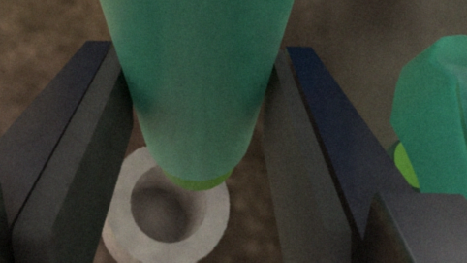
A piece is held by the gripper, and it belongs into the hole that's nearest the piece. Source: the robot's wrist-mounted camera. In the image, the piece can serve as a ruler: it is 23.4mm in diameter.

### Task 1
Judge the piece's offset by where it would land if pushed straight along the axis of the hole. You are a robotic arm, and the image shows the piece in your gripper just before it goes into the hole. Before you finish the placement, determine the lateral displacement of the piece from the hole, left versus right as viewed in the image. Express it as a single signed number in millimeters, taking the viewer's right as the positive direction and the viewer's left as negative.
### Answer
+2 mm
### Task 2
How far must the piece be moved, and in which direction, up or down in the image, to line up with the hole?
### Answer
7 mm down
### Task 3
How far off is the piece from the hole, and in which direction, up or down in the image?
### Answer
7 mm up
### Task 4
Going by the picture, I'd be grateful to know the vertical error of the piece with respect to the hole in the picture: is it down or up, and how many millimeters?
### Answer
Up, 7 mm
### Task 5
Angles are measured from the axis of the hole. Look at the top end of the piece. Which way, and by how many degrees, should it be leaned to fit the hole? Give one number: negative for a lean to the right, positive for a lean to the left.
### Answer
-12°
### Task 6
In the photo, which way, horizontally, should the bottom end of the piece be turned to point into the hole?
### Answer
Left
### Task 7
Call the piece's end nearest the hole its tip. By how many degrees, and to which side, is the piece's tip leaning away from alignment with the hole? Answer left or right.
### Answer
12 degrees, right
